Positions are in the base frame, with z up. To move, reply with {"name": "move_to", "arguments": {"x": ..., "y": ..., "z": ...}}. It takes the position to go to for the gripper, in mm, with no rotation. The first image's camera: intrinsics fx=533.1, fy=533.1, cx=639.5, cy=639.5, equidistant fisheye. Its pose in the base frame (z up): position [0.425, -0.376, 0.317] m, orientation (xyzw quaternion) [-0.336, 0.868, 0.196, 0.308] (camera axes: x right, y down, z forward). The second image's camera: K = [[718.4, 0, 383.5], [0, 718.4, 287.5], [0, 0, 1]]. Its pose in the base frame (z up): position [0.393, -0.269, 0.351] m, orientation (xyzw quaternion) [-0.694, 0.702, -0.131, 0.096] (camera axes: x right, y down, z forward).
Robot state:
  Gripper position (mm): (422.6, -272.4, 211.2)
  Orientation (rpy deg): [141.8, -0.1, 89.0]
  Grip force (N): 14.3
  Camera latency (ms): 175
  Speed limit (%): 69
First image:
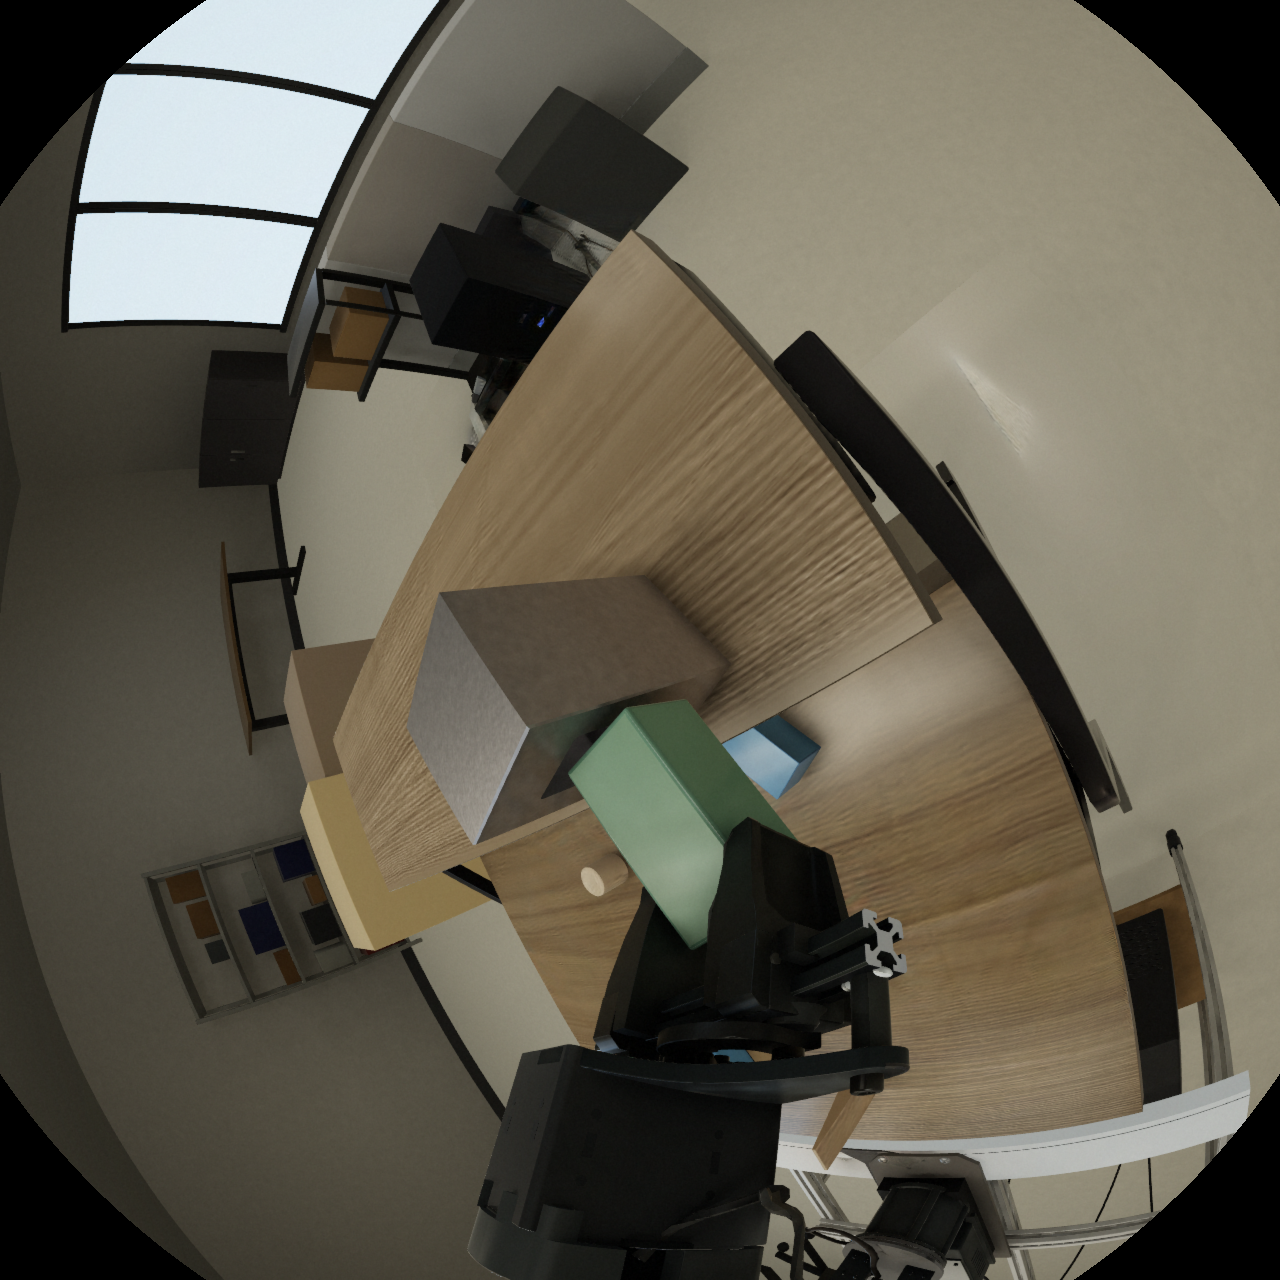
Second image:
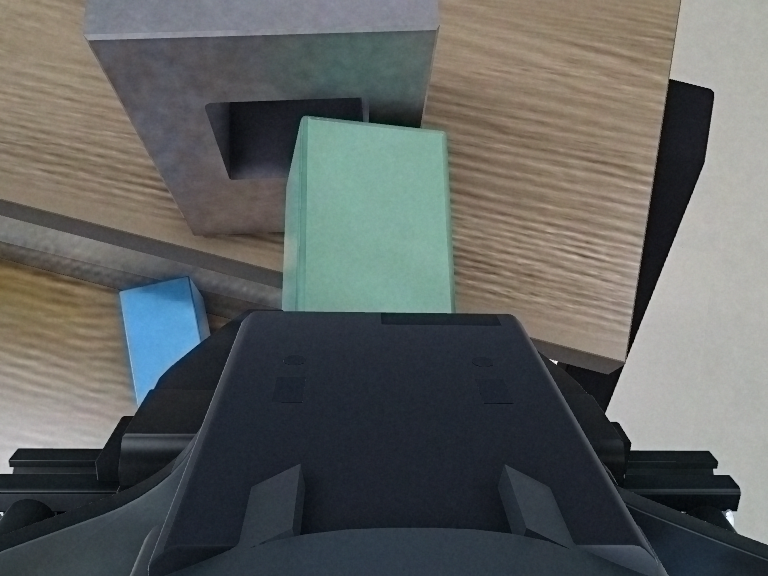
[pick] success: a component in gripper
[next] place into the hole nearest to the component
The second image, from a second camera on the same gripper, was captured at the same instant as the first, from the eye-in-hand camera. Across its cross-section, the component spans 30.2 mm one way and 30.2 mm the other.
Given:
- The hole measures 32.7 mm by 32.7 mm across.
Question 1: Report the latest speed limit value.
69%
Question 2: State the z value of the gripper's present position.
211.2 mm
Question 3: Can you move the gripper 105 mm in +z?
{"name": "move_to", "arguments": {"x": 422.6, "y": -272.4, "z": 316.2}}
